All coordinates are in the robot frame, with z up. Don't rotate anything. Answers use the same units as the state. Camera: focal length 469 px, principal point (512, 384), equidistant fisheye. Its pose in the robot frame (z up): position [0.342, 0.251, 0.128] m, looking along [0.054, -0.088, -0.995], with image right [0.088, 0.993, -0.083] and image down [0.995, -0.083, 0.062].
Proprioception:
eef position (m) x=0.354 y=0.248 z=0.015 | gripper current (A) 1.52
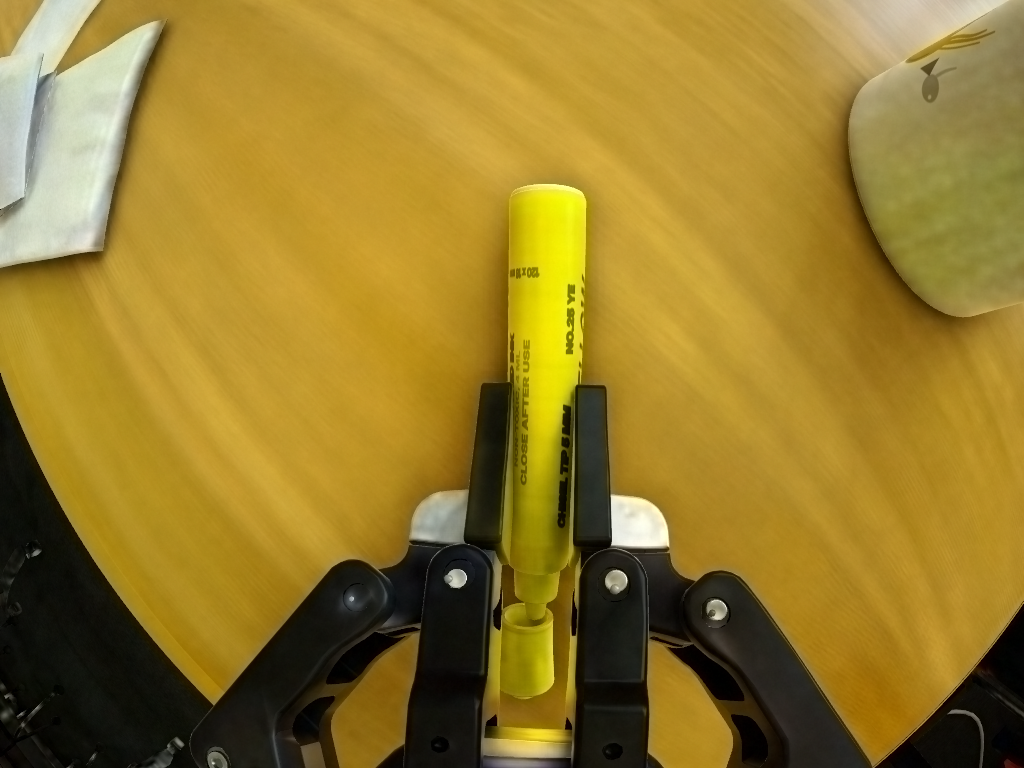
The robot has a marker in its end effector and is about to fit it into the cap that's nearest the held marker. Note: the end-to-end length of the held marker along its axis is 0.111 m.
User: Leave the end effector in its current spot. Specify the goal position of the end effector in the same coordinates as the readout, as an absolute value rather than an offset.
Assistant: x=0.354 y=0.248 z=0.015
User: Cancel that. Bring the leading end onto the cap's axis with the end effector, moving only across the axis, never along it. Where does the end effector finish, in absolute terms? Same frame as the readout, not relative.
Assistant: x=0.354 y=0.246 z=0.010
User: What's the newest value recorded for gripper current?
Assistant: 1.52 A
